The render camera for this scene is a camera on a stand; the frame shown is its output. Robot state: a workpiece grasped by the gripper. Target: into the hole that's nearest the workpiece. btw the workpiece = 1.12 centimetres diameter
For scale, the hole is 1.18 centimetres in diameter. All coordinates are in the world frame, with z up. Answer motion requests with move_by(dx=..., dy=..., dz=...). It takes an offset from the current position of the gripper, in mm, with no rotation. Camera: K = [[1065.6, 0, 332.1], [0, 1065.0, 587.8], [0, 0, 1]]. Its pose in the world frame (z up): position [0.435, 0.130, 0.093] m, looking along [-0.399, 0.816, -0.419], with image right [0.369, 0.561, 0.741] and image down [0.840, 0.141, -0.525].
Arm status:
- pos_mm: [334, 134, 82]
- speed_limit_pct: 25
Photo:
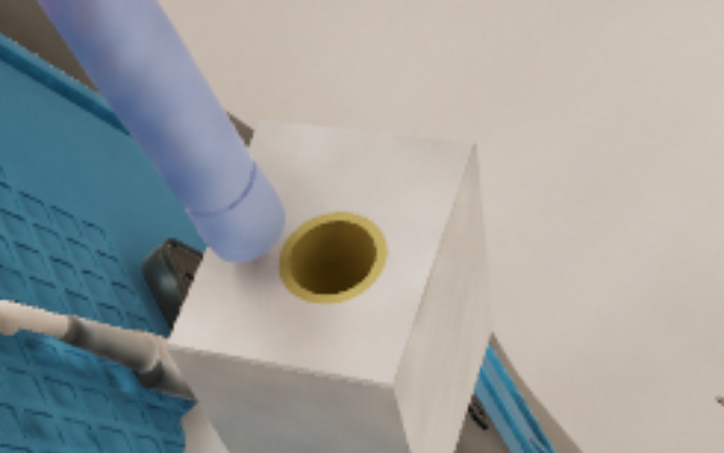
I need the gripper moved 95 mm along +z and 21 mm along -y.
move_by(dx=0, dy=-21, dz=95)
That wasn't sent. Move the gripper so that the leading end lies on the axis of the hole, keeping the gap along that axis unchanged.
move_by(dx=6, dy=4, dz=8)
